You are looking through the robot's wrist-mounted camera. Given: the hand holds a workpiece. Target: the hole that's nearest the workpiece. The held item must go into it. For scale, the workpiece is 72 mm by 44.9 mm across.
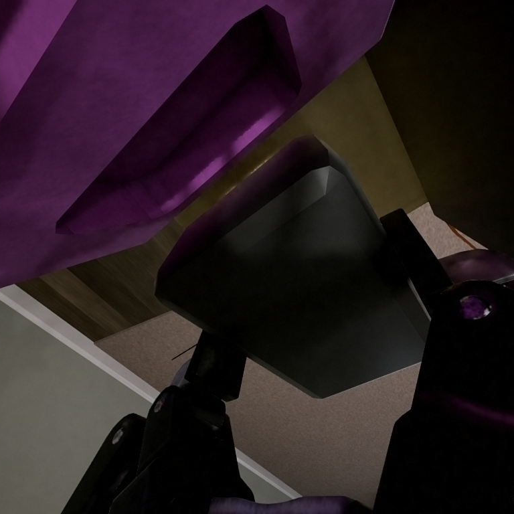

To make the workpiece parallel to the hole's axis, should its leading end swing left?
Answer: No
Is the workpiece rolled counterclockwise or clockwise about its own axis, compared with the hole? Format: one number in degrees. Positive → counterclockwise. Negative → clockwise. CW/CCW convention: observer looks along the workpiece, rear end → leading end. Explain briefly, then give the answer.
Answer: Across its leading end, its midline runs from [168, 250] to [308, 137]
Matched to the hole, that would run from [168, 251] to [308, 137]
So it's rolled about 1° counterclockwise
Final answer: 1
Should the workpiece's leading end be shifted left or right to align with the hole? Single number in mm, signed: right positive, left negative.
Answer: -0.6
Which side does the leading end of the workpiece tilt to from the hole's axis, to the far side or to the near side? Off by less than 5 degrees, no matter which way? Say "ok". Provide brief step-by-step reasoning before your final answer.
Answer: If it were straight, the workpiece would be seen about 80° from end-on
It's seen about 100° from end-on
Its rear end leans 100 - 80 = 20° to the far side, so its leading end points to the near side
Final answer: Near side
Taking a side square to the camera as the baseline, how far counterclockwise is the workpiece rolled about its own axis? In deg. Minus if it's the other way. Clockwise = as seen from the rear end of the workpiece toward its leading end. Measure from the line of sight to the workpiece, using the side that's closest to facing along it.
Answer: 22
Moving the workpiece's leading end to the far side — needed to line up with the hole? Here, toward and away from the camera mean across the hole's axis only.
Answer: No
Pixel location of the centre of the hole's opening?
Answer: [193, 155]
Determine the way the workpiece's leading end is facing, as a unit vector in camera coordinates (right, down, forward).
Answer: [-0.59, -0.64, -0.49]
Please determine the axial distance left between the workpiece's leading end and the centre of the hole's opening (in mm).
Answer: 14.8
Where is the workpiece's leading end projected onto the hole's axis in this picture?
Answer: [225, 198]
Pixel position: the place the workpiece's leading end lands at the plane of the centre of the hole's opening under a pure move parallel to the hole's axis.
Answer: [201, 162]
